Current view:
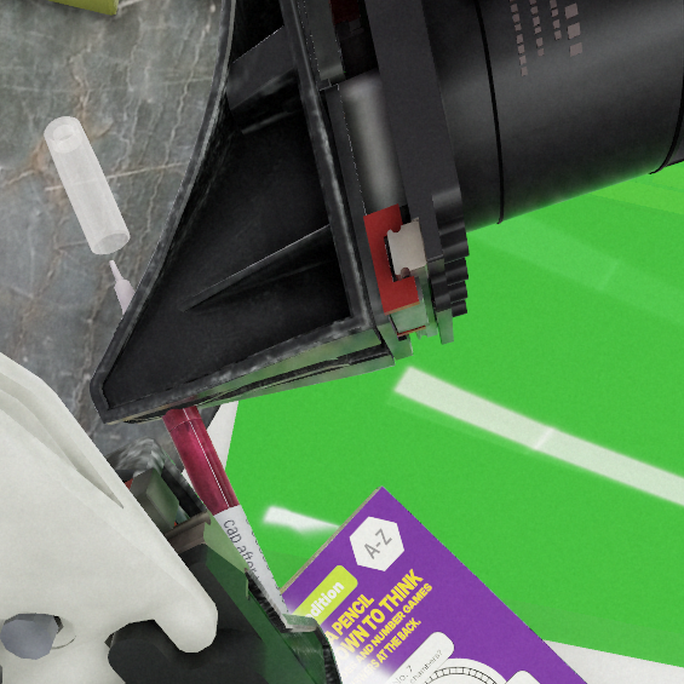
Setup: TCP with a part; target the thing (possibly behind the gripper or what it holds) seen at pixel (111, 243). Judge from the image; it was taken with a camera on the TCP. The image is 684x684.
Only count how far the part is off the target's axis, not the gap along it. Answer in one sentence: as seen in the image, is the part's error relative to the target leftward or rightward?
Its error is leftward.
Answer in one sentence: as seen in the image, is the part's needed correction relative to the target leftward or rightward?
Its needed correction is rightward.
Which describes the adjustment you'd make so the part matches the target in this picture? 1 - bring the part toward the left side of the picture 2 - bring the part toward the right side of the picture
2
